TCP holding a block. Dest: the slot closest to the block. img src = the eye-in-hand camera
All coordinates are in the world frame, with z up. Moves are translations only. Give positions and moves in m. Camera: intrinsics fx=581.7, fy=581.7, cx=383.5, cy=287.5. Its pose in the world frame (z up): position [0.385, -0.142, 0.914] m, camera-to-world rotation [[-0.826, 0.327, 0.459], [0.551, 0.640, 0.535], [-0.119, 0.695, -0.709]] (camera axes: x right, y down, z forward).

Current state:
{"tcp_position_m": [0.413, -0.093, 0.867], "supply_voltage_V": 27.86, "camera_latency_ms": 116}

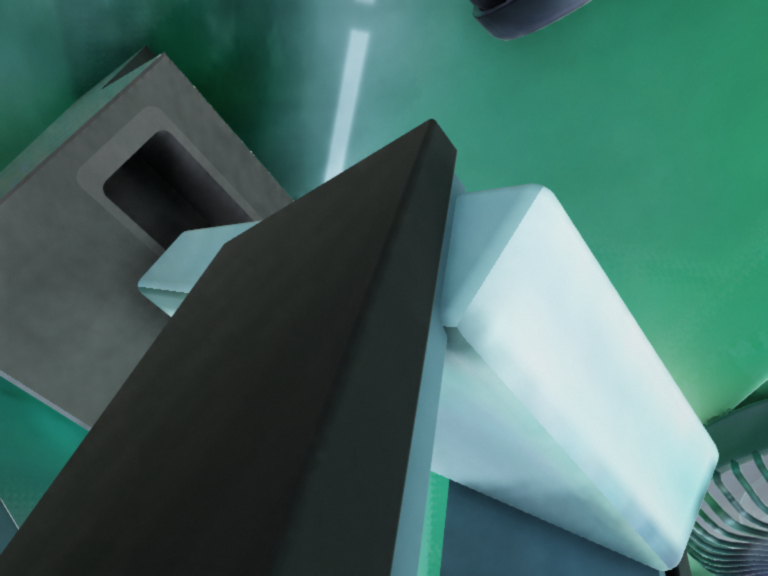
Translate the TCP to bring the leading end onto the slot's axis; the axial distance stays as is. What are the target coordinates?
[0.407, -0.108, 0.858]
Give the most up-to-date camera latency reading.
116 ms
